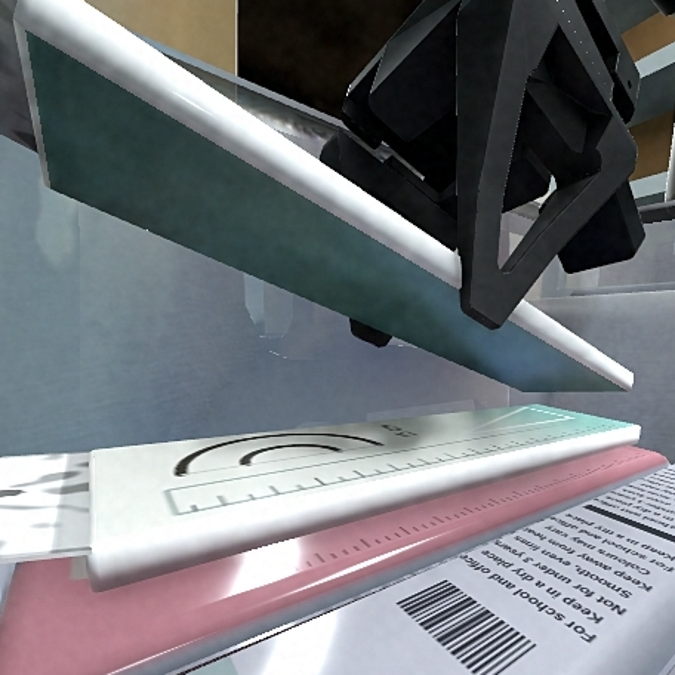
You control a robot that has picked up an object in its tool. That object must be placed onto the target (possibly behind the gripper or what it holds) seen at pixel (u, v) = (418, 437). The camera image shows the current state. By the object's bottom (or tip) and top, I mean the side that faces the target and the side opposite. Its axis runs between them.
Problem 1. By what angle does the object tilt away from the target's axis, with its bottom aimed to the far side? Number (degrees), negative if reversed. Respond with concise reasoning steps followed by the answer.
If it were straight, the object would be seen about 92° from end-on
It's seen about 109° from end-on
Its top leans 109 - 92 = 17° to the far side, so its bottom points to the near side
Final answer: -17
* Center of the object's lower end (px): [424, 320]
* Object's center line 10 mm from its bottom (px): [430, 293]
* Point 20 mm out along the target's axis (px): [420, 381]
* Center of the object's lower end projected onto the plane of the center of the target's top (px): [419, 433]
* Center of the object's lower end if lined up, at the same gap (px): [422, 319]
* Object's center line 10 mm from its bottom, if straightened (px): [425, 290]
